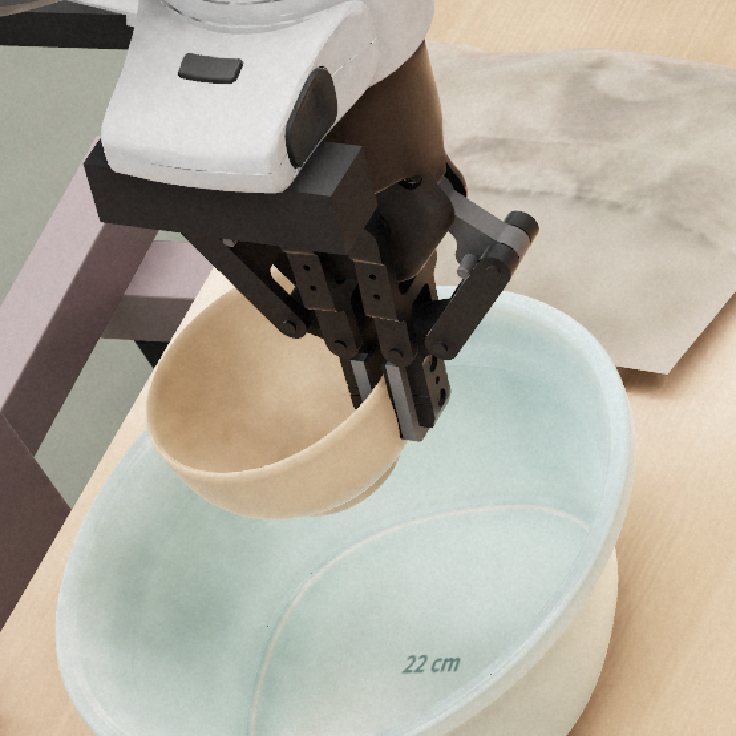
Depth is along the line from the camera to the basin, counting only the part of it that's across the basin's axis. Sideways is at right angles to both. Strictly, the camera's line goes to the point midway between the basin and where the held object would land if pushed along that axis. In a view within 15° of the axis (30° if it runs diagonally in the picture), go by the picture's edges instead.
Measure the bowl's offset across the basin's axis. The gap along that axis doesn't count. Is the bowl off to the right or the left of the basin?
It's off to the right.
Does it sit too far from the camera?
Yes.
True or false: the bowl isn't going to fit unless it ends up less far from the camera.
True
